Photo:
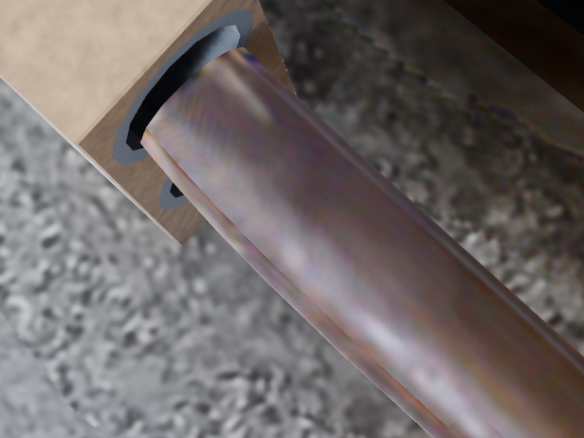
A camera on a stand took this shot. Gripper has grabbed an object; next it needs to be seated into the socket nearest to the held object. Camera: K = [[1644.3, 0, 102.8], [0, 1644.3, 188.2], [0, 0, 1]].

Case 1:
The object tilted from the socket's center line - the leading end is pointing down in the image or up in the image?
Up

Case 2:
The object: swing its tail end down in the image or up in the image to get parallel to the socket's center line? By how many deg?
Up, 3°

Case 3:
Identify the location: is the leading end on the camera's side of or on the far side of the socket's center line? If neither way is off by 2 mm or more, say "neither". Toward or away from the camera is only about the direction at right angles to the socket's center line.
neither

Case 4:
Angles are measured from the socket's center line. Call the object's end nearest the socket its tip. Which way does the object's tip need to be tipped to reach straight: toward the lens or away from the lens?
Away from the lens, by 3°.

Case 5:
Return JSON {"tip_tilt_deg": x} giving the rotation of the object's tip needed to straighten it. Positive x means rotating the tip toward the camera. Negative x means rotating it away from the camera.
{"tip_tilt_deg": -3}

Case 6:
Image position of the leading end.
(191, 97)

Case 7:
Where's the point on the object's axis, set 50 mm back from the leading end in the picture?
(393, 293)

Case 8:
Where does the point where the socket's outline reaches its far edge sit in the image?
(200, 103)

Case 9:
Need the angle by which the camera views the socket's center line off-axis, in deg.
73°

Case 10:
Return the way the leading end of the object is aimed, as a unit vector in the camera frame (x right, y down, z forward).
[-0.68, -0.69, 0.24]

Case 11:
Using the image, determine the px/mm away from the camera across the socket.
1.6

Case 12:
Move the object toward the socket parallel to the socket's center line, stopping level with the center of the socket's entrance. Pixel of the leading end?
(182, 89)
